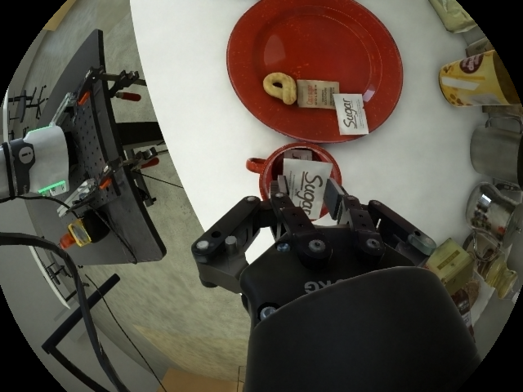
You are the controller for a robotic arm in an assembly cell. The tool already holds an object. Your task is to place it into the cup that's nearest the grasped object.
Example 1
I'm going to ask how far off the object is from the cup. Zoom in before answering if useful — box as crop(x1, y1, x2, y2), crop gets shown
crop(220, 120, 380, 280)
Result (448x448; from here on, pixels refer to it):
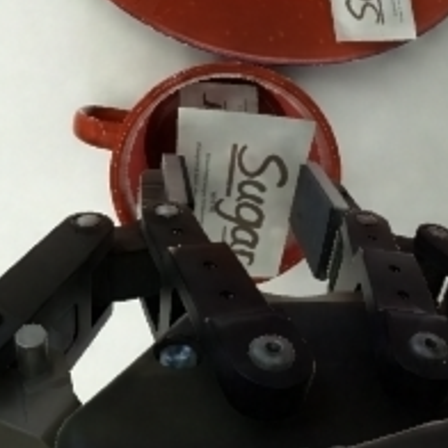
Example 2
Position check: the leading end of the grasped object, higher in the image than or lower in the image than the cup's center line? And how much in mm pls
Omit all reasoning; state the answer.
2 mm higher
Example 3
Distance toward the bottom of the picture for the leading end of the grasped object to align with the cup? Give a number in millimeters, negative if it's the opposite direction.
2
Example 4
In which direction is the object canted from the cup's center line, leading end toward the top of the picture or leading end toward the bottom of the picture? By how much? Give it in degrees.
15° up
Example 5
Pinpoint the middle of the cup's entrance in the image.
(226, 182)
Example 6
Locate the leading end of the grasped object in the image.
(232, 203)
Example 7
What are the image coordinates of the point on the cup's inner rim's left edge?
(117, 177)
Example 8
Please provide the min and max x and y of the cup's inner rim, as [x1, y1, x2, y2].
[119, 72, 333, 282]
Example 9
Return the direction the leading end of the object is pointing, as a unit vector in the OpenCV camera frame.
[0.12, -0.55, 0.83]
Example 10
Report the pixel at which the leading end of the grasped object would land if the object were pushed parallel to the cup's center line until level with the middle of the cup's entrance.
(227, 177)
